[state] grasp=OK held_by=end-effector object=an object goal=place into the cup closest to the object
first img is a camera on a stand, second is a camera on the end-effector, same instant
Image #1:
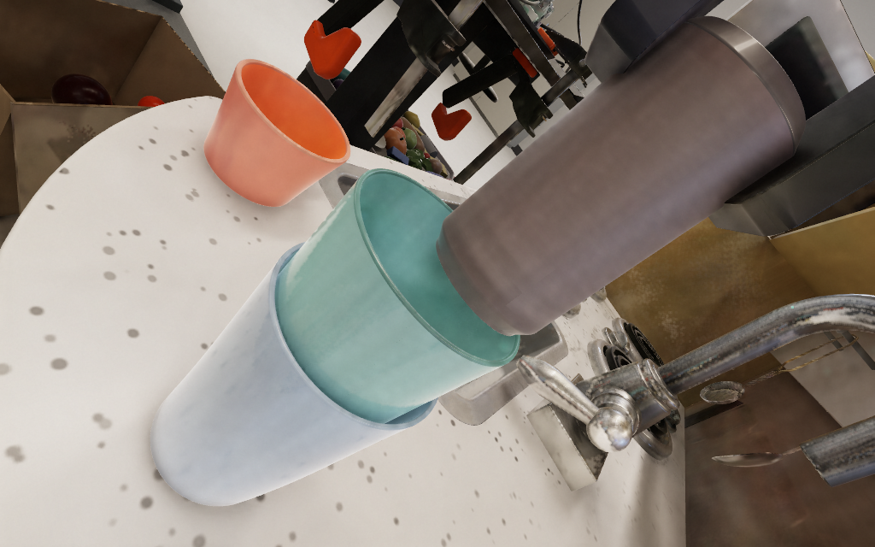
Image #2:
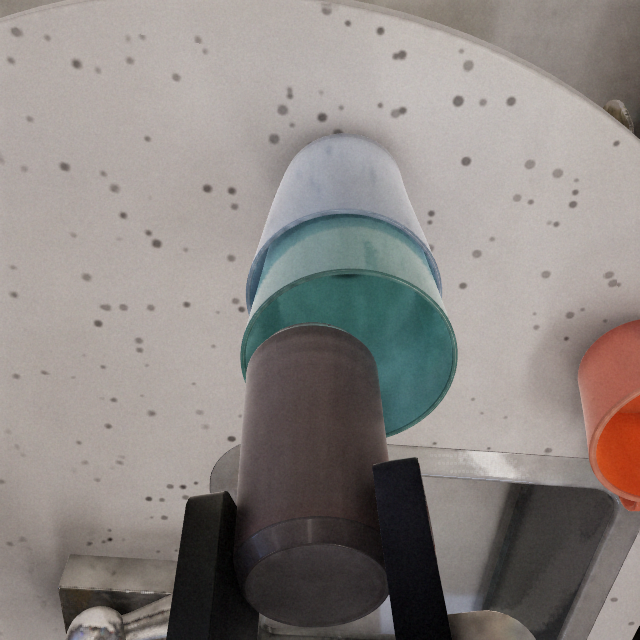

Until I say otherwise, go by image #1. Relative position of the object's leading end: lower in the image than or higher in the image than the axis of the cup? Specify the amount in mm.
7.5 mm lower
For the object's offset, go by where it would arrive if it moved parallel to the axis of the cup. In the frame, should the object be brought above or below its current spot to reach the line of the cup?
Above
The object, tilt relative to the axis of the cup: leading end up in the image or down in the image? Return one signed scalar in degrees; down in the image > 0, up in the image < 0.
1
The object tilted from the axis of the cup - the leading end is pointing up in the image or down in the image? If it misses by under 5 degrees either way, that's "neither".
neither
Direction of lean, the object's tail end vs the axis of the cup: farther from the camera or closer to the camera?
farther
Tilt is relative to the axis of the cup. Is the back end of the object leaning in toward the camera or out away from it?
away
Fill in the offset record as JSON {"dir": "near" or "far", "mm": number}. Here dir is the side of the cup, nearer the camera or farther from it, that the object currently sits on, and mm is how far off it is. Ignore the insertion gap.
{"dir": "near", "mm": 3.3}
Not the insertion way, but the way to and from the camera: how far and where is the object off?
3.3 mm too close to the camera
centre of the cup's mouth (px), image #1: (446, 260)
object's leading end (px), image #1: (476, 284)
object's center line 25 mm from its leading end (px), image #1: (584, 202)
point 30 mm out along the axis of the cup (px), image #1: (568, 165)
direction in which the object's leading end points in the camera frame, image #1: [-0.73, 0.59, 0.35]
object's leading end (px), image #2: (311, 365)
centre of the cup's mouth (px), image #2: (348, 362)
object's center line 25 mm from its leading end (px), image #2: (313, 452)
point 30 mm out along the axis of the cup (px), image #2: (351, 459)
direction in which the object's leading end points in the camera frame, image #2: [-0.02, -0.62, 0.79]
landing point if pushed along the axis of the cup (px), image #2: (312, 355)
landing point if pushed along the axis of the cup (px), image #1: (463, 294)
